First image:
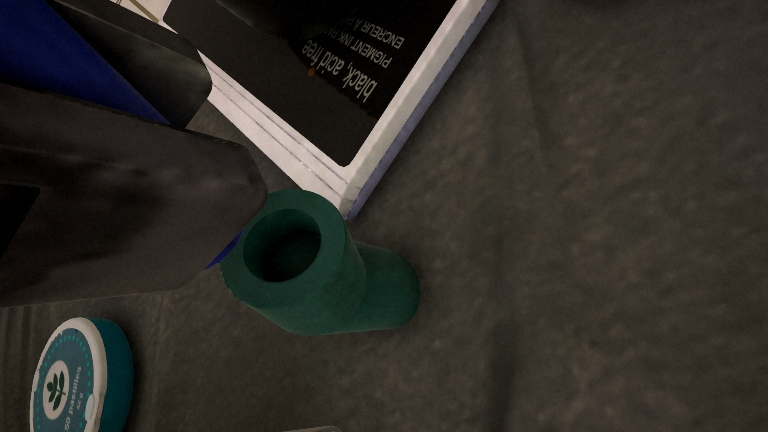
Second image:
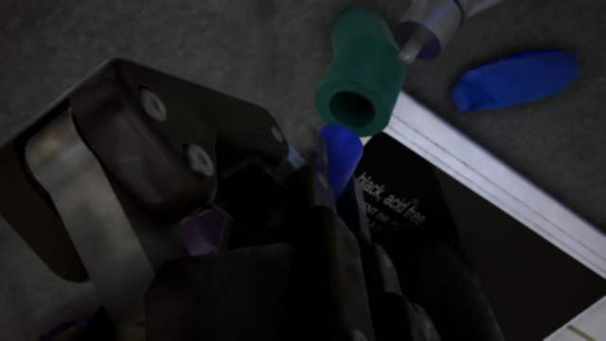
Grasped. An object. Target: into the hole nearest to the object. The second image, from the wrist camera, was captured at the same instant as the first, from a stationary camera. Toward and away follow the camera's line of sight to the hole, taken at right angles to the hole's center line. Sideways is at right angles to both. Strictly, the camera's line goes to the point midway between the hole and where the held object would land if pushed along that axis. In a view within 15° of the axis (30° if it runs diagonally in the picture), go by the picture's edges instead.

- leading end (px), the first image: [195, 223]
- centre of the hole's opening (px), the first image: [281, 243]
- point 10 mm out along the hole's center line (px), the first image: [264, 223]
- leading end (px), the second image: [339, 143]
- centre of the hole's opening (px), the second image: [351, 109]
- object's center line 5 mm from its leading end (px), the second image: [334, 152]
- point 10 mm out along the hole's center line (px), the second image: [344, 127]
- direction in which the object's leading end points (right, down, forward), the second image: [0.40, -0.66, 0.64]
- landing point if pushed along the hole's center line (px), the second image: [360, 95]
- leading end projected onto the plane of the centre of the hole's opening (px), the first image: [257, 276]

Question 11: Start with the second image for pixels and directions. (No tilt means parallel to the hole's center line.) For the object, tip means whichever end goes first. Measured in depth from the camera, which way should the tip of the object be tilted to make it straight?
Toward the camera

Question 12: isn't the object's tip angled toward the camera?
no

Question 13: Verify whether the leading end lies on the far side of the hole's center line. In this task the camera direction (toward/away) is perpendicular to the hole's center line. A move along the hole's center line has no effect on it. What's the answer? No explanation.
no

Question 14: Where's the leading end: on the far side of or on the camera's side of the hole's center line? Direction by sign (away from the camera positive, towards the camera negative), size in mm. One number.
-8.7

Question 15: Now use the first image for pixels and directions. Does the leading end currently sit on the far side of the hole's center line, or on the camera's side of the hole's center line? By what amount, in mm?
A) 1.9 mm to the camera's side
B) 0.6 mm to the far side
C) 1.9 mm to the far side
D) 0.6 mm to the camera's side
A

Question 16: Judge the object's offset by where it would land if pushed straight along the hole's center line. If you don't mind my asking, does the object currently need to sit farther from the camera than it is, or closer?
farther
